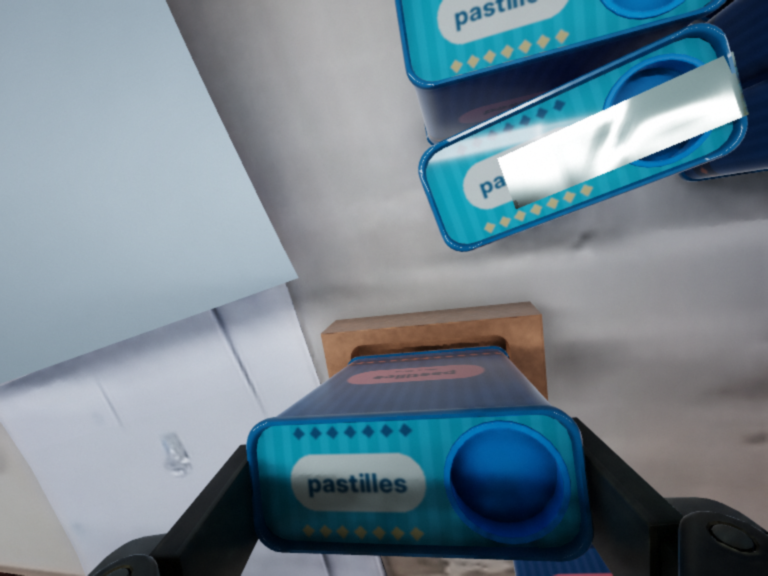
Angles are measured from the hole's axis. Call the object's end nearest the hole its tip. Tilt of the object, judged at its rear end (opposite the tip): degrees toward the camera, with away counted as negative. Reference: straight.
12°
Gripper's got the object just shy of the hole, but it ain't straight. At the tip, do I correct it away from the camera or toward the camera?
Toward
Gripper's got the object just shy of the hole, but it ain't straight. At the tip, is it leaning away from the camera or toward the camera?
Away
